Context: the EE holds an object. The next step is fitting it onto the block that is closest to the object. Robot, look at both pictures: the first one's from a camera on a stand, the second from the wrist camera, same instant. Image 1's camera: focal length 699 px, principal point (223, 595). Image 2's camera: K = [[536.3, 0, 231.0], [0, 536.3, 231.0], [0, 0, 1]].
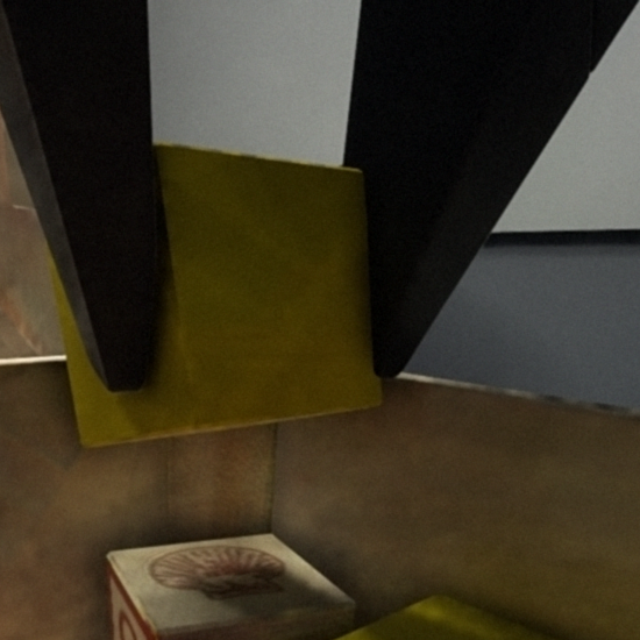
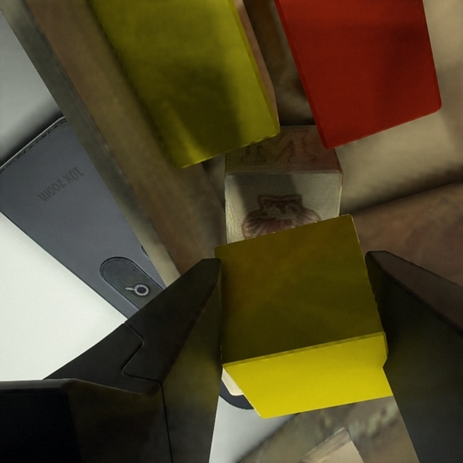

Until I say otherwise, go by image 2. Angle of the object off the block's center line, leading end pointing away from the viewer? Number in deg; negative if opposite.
-15
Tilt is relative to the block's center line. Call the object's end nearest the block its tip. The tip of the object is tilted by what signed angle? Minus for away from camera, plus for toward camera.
+15°
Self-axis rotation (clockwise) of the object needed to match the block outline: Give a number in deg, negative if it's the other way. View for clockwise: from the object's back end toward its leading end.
16
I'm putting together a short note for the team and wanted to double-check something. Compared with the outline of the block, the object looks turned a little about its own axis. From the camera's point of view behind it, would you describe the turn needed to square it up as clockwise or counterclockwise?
Clockwise
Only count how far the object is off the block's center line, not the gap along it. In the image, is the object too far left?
No
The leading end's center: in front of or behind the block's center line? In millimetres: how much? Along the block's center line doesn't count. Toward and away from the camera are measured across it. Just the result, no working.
2.5 mm in front
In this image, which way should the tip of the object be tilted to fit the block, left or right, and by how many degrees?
Right, 2 degrees
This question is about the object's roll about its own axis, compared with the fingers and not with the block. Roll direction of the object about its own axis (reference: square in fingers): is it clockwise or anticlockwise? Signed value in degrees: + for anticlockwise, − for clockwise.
14
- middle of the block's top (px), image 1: (222, 574)
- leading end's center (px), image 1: (226, 427)
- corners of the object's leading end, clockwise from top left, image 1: (80, 448), (195, 429), (384, 405), (246, 426)
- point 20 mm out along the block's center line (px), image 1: (226, 440)
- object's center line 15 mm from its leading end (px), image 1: (210, 307)
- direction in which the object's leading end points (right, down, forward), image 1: [0.14, 0.97, 0.22]
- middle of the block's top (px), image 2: (282, 220)
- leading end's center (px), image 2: (294, 267)
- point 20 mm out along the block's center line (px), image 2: (288, 270)
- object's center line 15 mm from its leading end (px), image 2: (305, 326)
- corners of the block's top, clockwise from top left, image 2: (223, 173), (344, 170), (334, 263), (227, 265)
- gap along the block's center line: 22.3 mm
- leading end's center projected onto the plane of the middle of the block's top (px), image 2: (286, 212)
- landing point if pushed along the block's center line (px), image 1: (222, 582)
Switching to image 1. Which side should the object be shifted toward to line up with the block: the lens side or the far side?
the far side
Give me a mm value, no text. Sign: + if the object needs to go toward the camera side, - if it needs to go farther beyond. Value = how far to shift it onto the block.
-2.9
